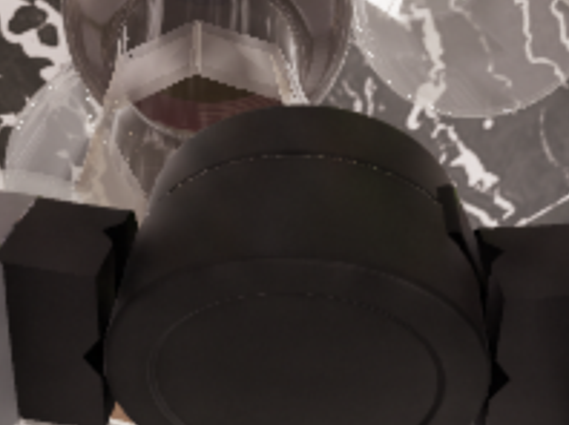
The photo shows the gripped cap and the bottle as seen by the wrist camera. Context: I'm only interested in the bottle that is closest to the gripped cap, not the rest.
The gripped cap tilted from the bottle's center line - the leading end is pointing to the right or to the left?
right
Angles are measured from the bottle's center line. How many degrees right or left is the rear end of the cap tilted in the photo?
9.3° left.
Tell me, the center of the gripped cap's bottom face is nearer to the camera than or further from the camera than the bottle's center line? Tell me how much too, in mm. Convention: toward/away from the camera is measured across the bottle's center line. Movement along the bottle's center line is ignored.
3.5 mm further
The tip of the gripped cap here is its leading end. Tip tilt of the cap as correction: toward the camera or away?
As correction, the tip should be tilted 12.3° away from the camera.
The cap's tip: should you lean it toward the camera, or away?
away
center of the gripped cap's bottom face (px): (305, 229)
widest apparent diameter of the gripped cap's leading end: 312 px
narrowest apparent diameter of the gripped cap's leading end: 229 px
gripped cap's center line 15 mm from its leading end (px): (299, 328)
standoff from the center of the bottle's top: 7.1 mm
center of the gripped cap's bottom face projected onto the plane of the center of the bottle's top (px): (298, 202)
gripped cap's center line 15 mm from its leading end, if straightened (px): (322, 300)
